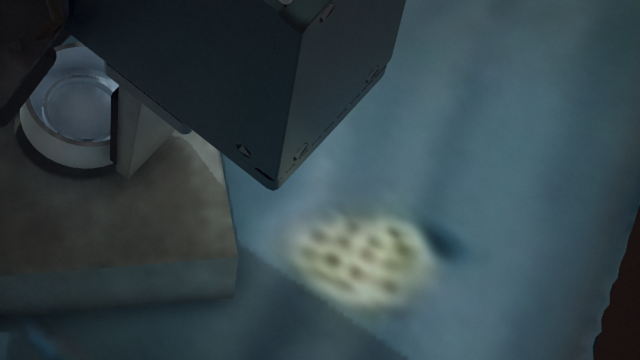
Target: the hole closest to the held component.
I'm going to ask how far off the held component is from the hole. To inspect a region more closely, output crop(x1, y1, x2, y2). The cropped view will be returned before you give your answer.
crop(0, 30, 220, 250)
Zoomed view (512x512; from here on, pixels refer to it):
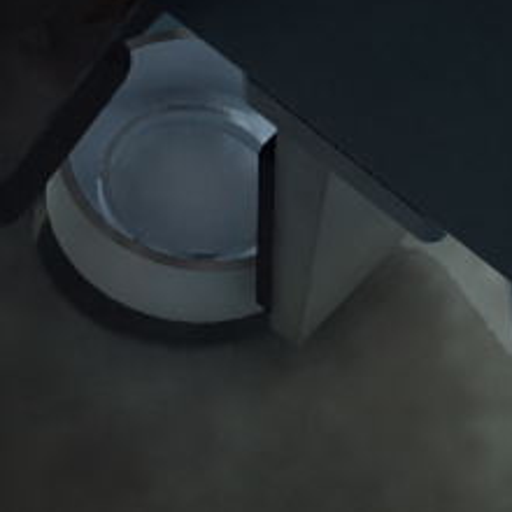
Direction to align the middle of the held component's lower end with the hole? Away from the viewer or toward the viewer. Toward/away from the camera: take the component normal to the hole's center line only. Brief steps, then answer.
Lower end at (189, 204), hole at (184, 227)
Gap along the axis ≈ 3.4 mm
Pushed straight in, it lands at (188, 222)
Its miss has a component of 4.5 px away from the viewer
Scale that way ≈ 6.59 px/mm
Offset = 4.5 / 6.59 = 0.7 mm
So: Toward
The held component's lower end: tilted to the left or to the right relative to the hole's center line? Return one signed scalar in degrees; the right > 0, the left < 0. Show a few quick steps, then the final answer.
Lower end at (189, 204)
10 mm back along its center line: (199, 158)
If it were straight, that would be at (191, 151)
The difference has a component of 8.4 px to the right
At about 8.57 px/mm, that's 8.4 / 8.57 = 1.0 mm
Its upper end leans asin(1.0 / 10) = 6° that way, so its lower end points to the left
So: -6
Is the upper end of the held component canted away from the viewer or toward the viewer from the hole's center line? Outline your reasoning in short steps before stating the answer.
If it were straight, the held component would be seen about 39° from end-on
It's seen about 34° from end-on
Its upper end leans 39 - 34 = 5° toward the viewer, so its lower end points away from the viewer
So: Toward
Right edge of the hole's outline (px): (335, 231)
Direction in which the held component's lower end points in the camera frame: [-0.20, 0.52, 0.83]
